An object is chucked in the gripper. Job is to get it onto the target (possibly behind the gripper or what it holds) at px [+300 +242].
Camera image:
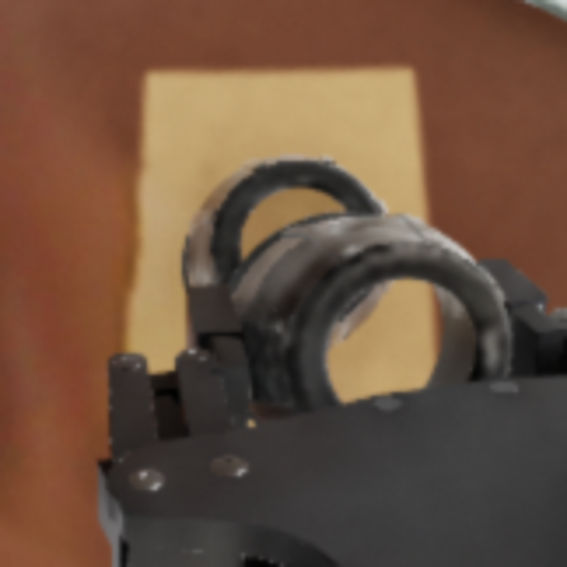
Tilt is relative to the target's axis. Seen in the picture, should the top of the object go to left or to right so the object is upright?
left

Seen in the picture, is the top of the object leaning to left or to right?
right

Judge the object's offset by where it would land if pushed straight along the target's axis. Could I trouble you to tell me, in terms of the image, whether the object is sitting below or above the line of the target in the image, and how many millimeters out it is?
Below, 18.6 mm

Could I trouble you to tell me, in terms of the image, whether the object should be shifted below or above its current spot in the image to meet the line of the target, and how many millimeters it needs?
Above, 18.6 mm

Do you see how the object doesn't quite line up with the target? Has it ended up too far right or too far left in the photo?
It's ended up too far right.

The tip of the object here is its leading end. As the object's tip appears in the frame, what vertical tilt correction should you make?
Tip tilted down
